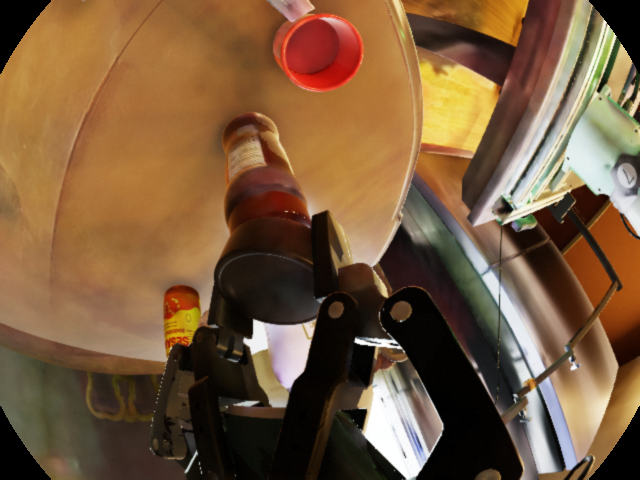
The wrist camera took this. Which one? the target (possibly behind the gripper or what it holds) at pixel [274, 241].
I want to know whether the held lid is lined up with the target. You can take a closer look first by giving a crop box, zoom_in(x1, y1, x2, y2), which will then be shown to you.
zoom_in(170, 140, 370, 340)
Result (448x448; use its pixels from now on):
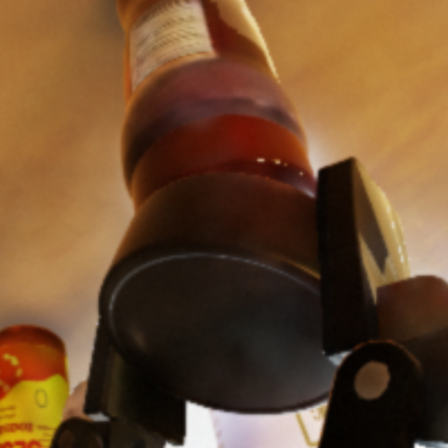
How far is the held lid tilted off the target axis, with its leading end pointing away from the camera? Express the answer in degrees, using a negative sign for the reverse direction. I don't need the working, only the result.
15
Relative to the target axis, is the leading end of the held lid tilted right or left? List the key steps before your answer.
Leading end at x=246, y=272
10 mm back along its center line: x=237, y=309
If it were straight, that would be at x=257, y=314
The difference has a component of 18.2 px left
At about 5.24 px/mm, that's 18.2 / 5.24 = 3.5 mm
Its back end leans asin(3.5 / 10) = 20° that way, so its leading end points right
So: right
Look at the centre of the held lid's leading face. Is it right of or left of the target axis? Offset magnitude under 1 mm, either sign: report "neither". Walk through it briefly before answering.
Leading end at x=246, y=272, target at x=234, y=227
Gap along the axis ≈ 12.0 mm
Pushed straight on, it lands at x=233, y=226
Its miss has a component of 0.3 px left
Scale that way ≈ 4.66 px/mm
Offset = 0.3 / 4.66 = 0.1 mm
So: neither
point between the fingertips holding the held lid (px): x=249, y=231
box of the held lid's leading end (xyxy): [127, 170, 370, 348]
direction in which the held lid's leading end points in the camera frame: [0.05, -0.64, 0.77]
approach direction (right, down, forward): [-0.31, -0.76, 0.56]
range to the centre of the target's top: 11.9 cm
